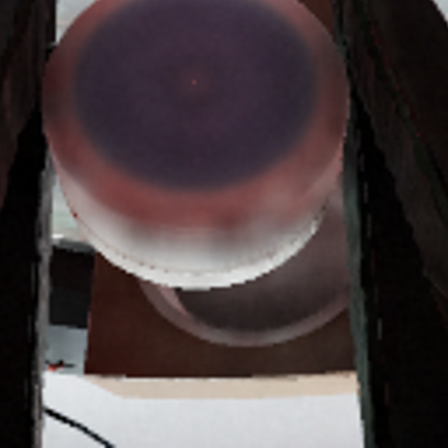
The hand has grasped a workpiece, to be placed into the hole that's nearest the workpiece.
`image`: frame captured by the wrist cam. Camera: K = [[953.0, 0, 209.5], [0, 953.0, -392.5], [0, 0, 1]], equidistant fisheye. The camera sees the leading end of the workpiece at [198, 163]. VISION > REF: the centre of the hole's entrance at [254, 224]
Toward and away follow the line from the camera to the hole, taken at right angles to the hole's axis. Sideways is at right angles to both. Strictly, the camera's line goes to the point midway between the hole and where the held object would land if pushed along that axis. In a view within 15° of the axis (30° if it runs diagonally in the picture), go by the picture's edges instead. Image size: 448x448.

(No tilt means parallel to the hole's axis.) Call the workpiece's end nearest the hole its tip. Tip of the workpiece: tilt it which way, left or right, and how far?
13° to the right
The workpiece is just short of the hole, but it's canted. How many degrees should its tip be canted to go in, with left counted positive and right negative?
-13°
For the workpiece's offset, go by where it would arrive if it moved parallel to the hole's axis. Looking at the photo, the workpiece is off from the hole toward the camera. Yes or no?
Yes
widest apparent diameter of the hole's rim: 233 px
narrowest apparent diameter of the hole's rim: 203 px
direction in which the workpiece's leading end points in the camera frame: [0.01, 0.84, 0.54]
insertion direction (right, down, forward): [0.27, 0.81, 0.52]
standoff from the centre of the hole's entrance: 27.4 mm
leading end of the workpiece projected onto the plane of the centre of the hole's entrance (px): [257, 238]
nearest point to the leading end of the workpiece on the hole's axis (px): [195, 148]
